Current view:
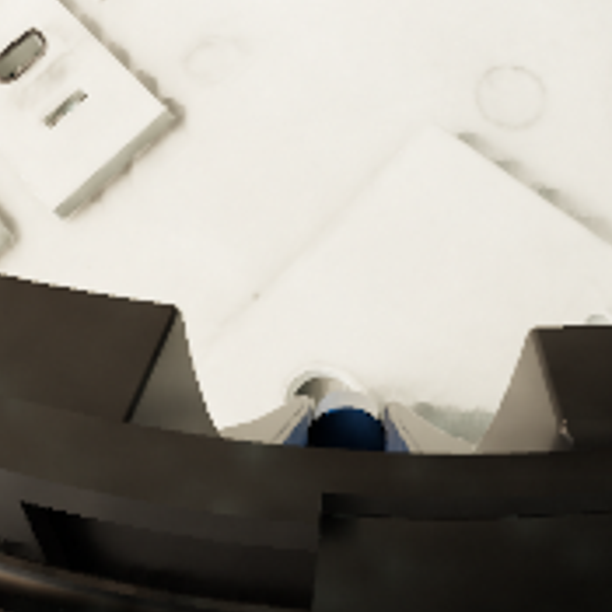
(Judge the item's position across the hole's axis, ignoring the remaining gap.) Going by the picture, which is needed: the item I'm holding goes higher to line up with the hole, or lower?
higher
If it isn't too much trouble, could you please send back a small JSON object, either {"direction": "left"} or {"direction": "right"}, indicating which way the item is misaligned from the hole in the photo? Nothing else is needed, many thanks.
{"direction": "right"}
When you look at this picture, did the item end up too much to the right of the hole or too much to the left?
right
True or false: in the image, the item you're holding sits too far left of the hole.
False
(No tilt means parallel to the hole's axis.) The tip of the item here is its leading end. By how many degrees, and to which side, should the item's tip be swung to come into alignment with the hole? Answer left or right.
4 degrees, right
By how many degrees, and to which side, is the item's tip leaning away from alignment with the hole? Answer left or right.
4 degrees, left
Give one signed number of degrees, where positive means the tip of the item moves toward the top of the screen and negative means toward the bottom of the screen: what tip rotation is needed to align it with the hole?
-10
